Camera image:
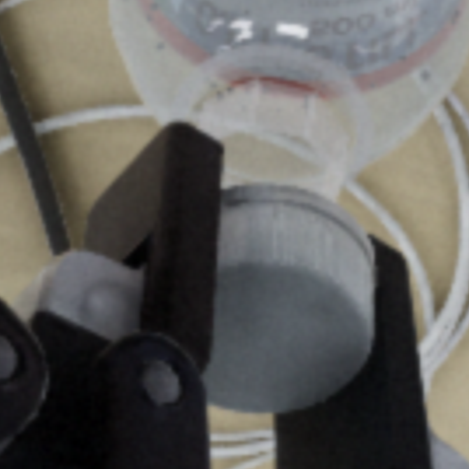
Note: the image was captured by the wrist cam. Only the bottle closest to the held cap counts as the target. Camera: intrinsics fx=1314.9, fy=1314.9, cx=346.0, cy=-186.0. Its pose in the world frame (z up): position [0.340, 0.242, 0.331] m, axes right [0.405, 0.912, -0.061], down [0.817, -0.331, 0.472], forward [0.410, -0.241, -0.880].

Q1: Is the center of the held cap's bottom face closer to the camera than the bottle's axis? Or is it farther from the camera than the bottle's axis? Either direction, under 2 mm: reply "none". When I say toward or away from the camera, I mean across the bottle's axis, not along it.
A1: Closer

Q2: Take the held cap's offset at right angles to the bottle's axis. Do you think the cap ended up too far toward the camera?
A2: Yes

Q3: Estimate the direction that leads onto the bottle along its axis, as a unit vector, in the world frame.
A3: [0.00, 0.00, -1.00]

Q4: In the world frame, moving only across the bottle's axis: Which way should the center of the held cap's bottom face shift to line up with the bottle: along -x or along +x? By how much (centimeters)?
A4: 0.20 cm +x

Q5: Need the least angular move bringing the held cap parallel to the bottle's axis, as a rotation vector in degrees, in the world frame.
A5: [5, -2, 0]
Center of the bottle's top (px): (263, 181)
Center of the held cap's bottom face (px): (263, 265)
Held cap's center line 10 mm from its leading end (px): (261, 328)
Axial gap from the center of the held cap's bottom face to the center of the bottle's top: 1.83 cm
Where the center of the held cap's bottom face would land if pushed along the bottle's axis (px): (278, 165)
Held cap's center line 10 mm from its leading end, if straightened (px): (254, 328)
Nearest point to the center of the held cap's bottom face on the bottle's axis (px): (247, 281)
